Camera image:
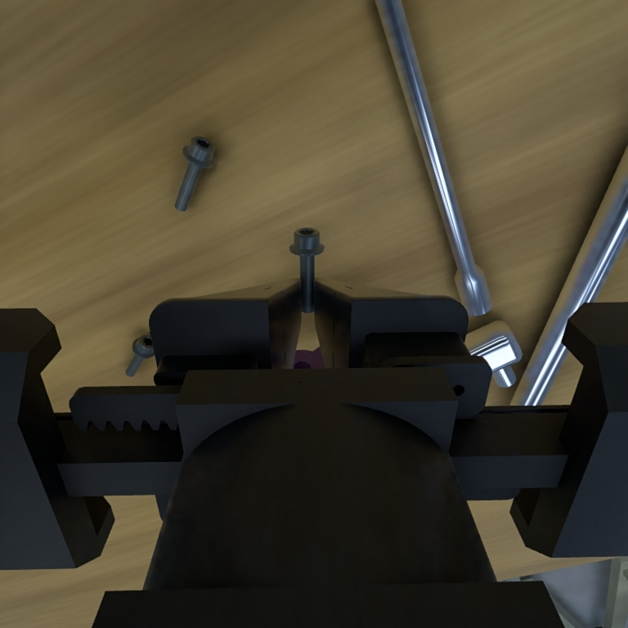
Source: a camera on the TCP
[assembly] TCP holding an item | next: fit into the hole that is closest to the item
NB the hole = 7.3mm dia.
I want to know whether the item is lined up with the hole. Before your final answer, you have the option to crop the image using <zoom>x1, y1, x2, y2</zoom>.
<zoom>210, 190, 410, 390</zoom>
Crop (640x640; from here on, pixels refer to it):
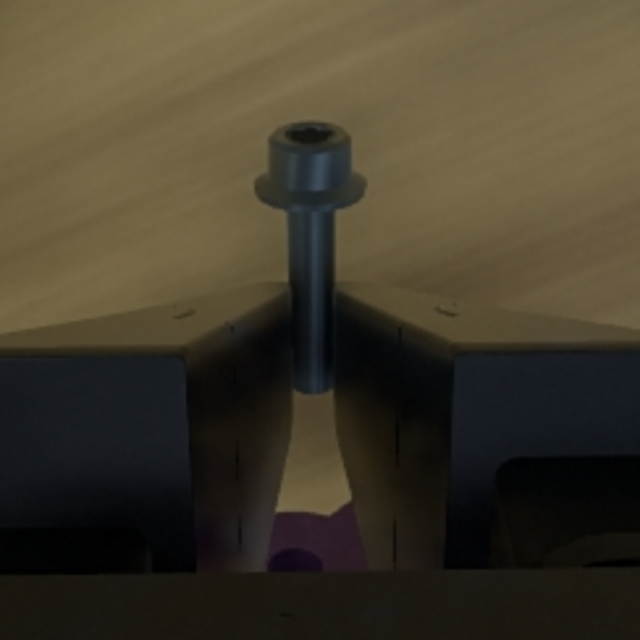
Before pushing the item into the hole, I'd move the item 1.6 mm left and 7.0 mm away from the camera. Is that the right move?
Not yet. That move goes the wrong way. Tilt the item's tail end 2° right and 6° towards the camera, pivoting on its leading end. Shift the item 1.6 mm left and 7.0 mm towards the camera. Then guide it straight in.
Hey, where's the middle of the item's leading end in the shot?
[313, 384]
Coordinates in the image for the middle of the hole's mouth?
[295, 567]
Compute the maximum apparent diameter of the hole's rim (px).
56 px
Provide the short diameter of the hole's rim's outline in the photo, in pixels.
39 px
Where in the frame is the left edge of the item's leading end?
[291, 384]
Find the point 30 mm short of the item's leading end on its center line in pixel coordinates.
[310, 158]
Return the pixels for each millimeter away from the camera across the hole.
5.3
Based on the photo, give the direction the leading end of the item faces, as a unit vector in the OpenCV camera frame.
[0.01, 0.86, 0.51]
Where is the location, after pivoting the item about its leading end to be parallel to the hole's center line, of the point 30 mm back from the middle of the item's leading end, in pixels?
[320, 171]
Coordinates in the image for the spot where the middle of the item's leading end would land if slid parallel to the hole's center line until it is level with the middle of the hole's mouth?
[308, 532]
